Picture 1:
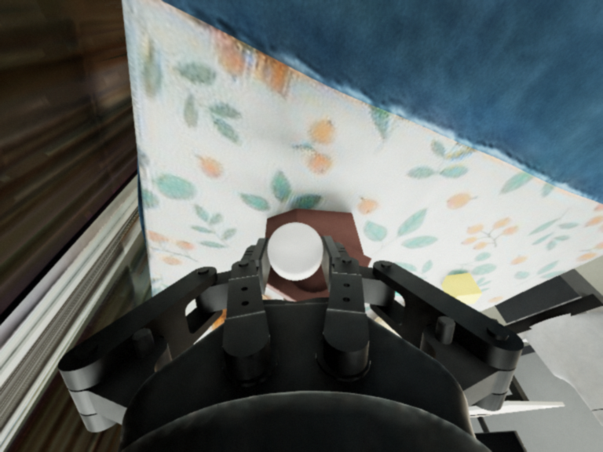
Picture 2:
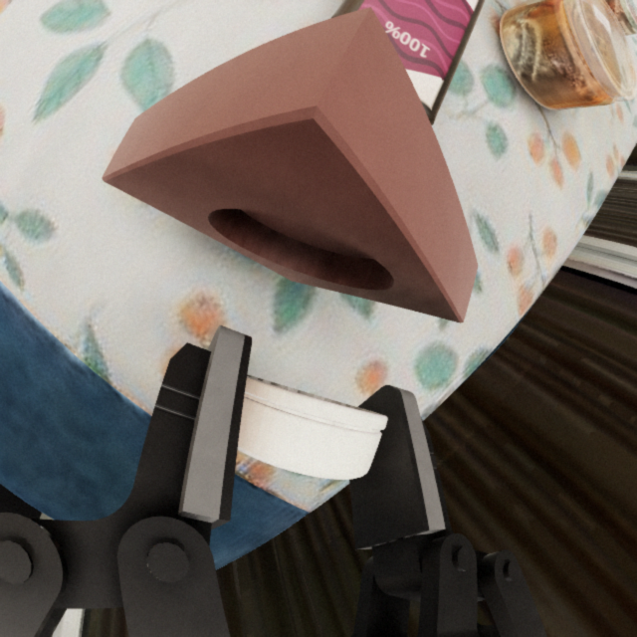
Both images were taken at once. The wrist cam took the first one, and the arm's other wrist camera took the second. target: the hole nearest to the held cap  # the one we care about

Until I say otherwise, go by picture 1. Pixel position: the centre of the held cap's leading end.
(295, 253)
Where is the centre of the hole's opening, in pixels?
(313, 265)
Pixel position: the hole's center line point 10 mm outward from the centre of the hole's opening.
(313, 261)
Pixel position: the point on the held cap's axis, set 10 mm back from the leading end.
(295, 249)
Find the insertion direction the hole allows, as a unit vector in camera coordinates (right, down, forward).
[0.02, 0.50, 0.87]
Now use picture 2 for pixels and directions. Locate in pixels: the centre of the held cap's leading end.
(308, 394)
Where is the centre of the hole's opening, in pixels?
(299, 254)
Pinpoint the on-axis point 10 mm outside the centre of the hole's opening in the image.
(283, 297)
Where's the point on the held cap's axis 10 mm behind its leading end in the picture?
(296, 435)
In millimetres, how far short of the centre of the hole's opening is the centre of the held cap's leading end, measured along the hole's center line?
28.8 mm
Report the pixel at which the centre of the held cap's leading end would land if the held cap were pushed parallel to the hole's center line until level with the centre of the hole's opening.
(350, 276)
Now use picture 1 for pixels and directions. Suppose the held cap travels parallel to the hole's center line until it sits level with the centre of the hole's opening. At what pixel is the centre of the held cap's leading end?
(297, 267)
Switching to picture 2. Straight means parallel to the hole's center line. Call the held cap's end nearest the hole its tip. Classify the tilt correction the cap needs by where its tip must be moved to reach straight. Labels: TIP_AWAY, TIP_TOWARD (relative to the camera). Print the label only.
TIP_TOWARD
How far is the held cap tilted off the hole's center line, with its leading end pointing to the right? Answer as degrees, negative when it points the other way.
-2
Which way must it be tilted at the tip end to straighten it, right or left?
right
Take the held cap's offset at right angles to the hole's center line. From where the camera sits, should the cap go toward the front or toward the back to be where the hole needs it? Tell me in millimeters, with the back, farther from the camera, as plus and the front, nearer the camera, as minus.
-3.8 mm
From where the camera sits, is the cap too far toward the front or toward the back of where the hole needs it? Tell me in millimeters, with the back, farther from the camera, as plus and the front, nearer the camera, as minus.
+3.8 mm
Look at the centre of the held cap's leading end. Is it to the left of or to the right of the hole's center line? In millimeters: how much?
12.5 mm right
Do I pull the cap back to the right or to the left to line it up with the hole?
left
